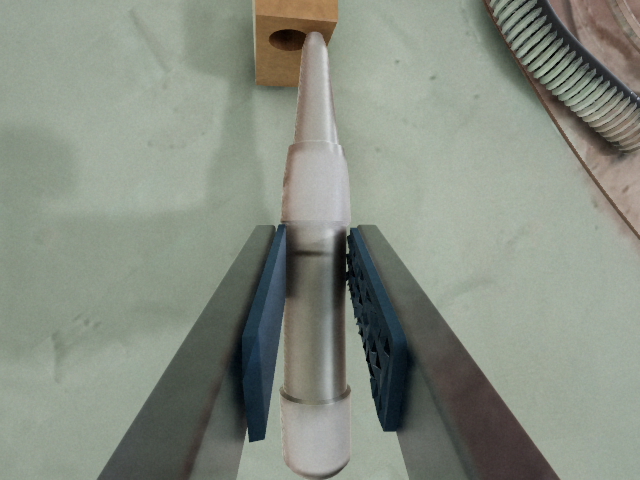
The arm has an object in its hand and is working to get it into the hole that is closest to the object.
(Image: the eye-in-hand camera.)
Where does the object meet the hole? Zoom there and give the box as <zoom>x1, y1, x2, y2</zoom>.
<zoom>250, 0, 440, 190</zoom>
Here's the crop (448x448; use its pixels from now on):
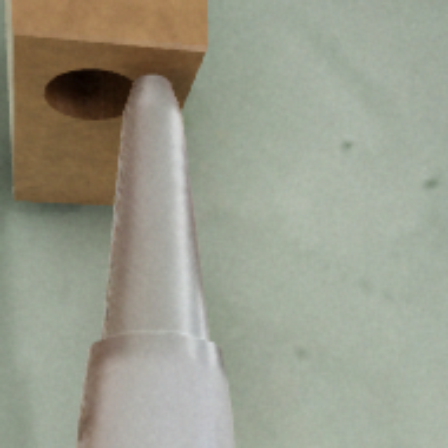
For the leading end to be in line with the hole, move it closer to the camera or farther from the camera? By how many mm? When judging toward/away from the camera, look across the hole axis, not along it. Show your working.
Leading end at [152, 86], hole at [93, 96]
Gap along the axis ≈ 1.5 mm
Pushed straight in, it lands at [151, 74]
Its miss has a component of 20.8 px closer to the camera
Scale that way ≈ 4.21 px/mm
Offset = 20.8 / 4.21 = 4.9 mm
Answer: Farther, 4.9 mm
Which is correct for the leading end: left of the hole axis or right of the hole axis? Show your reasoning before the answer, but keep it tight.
Leading end at [152, 86], hole at [93, 96]
Gap along the axis ≈ 1.5 mm
Pushed straight in, it lands at [151, 74]
Its miss has a component of 59.2 px right
Scale that way ≈ 7.43 px/mm
Offset = 59.2 / 7.43 = 8.0 mm
Answer: Right
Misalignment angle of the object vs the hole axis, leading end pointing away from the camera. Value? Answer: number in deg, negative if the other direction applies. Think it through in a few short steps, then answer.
Leading end at [152, 86]
30 mm back along its center line: [153, 312]
If it were straight, that would be at [159, 319]
The difference has a component of 6.2 px closer to the camera
At about 1.93 px/mm, that's 6.2 / 1.93 = 3.2 mm
Its rear end leans asin(3.2 / 30) = 6° that way, so its leading end points farther from the camera
Answer: +6
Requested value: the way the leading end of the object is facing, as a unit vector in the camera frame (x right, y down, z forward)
[-0.01, -1.00, 0.02]
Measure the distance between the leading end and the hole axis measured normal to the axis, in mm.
9.4 mm
